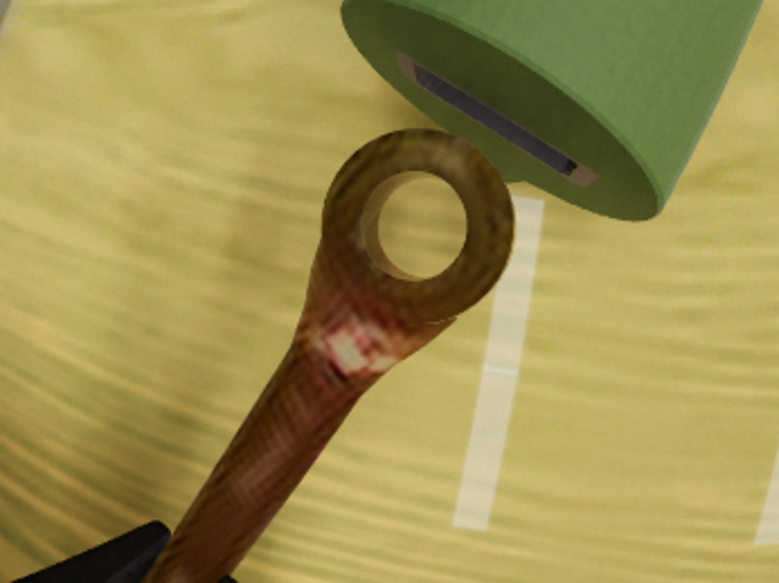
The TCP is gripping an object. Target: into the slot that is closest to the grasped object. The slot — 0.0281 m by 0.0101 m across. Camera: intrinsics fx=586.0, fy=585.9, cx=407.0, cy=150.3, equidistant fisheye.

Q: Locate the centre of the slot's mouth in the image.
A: (492, 121)

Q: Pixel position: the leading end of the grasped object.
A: (470, 145)

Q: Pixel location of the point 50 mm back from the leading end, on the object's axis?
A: (289, 424)

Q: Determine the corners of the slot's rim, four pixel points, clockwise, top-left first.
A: (411, 61), (579, 164), (567, 177), (417, 84)

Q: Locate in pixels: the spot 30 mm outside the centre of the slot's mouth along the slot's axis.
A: (378, 291)

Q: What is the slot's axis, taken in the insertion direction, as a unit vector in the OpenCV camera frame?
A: [0.56, -0.82, 0.12]

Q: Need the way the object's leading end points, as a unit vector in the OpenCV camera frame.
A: [0.53, -0.85, 0.01]

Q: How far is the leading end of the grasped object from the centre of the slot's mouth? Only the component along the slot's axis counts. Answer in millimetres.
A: 6 mm

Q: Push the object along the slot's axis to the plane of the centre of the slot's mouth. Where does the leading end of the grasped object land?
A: (492, 112)

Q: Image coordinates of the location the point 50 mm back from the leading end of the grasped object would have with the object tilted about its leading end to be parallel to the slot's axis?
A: (272, 431)

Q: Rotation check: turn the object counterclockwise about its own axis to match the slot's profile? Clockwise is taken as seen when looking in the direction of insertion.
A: no

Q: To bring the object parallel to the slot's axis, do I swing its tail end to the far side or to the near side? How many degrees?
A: near side, 7 degrees

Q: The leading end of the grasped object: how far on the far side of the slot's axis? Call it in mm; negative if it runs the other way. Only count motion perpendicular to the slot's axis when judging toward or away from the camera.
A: -4

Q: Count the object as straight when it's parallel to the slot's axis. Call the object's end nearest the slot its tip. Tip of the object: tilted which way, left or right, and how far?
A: 2° to the left

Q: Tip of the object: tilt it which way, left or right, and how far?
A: 2° to the right
